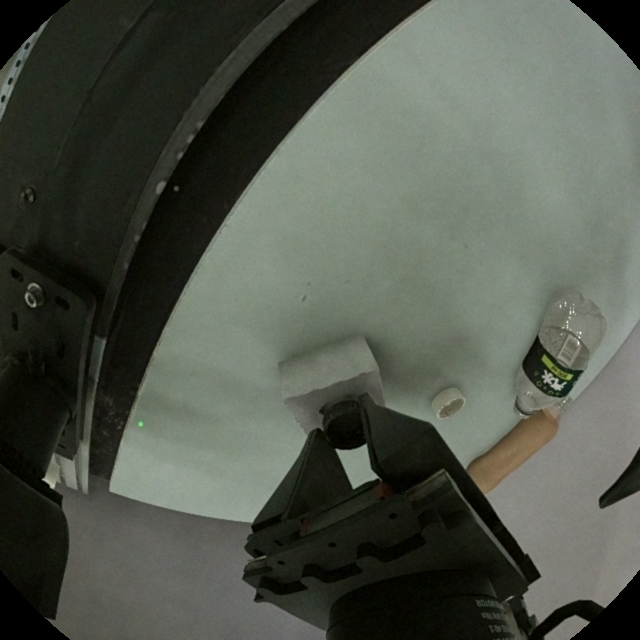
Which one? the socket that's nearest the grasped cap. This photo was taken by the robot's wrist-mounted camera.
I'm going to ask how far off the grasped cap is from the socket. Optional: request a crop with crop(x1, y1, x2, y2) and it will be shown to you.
crop(310, 350, 410, 450)
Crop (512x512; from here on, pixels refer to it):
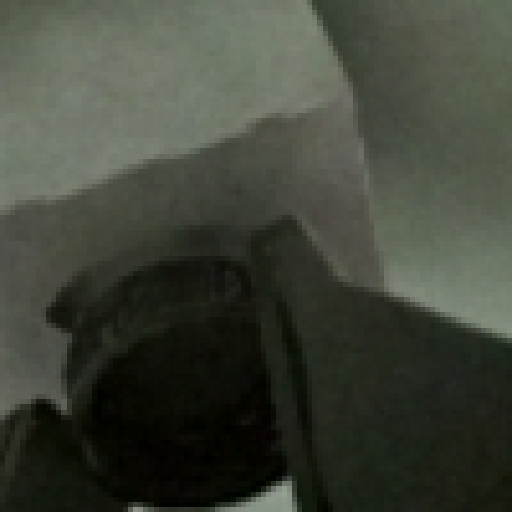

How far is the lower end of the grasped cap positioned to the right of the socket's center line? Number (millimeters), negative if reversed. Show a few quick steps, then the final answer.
Leading end at (187, 350), socket at (174, 313)
Gap along the axis ≈ 5.5 mm
Pushed straight in, it lands at (175, 313)
Its miss has a component of 0.7 px right
Scale that way ≈ 8.41 px/mm
Offset = 0.7 / 8.41 = 0.1 mm
So: 0.1

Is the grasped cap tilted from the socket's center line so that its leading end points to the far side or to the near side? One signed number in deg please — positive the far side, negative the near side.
19
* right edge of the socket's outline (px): (303, 270)
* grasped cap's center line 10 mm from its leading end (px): (202, 403)
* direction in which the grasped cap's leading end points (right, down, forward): [-0.09, -0.30, 0.95]
